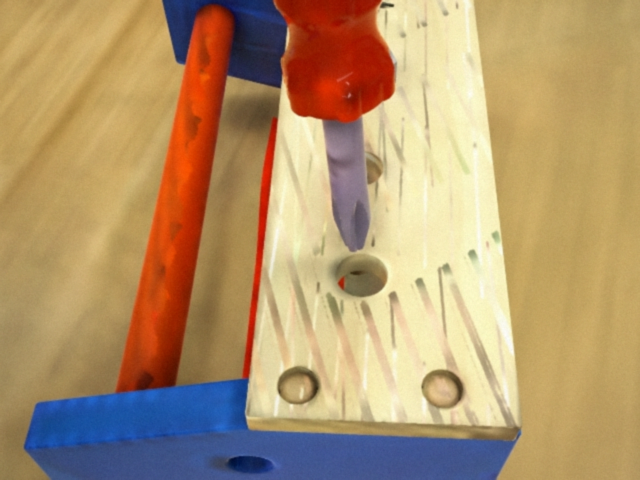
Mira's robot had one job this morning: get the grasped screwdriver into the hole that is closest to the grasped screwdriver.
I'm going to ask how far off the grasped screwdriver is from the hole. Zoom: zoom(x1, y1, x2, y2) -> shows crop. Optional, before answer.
zoom(280, 170, 430, 320)
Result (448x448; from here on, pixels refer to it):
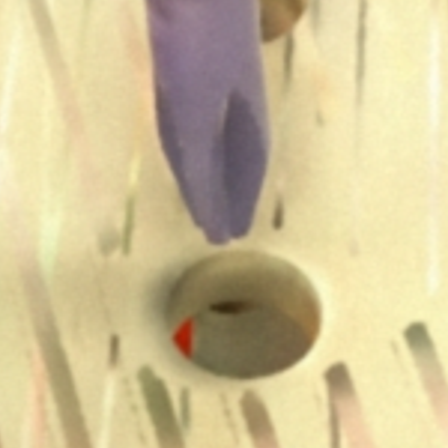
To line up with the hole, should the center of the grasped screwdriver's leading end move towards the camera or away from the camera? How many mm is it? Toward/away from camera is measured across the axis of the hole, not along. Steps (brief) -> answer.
Leading end at [224, 229], hole at [244, 312]
Gap along the axis ≈ 9.4 mm
Pushed straight in, it lands at [221, 285]
Its miss has a component of 25.5 px away from the camera
Scale that way ≈ 8.69 px/mm
Offset = 25.5 / 8.69 = 2.9 mm
=> towards, 2.9 mm
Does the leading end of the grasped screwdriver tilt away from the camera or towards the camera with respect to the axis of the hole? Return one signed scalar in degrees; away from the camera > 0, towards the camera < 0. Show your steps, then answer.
Leading end at [224, 229]
20 mm back along its center line: [208, 80]
If it were straight, that would be at [230, 95]
The difference has a component of 15.2 px away from the camera
At about 9.07 px/mm, that's 15.2 / 9.07 = 1.7 mm
Its top leans asin(1.7 / 20) = 5° that way, so its leading end points towards the camera
=> -5
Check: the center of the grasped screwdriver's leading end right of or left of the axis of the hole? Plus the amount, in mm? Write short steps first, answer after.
Leading end at [224, 229], hole at [244, 312]
Gap along the axis ≈ 9.4 mm
Pushed straight in, it lands at [221, 285]
Its miss has a component of 24.0 px left
Scale that way ≈ 10.41 px/mm
Offset = 24.0 / 10.41 = 2.3 mm
=> left, 2.3 mm
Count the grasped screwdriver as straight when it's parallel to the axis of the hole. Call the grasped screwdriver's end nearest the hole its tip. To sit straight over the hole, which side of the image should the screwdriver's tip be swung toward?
Left
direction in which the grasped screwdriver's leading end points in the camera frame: [0.10, 0.65, 0.75]
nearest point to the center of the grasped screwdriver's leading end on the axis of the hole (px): [247, 256]
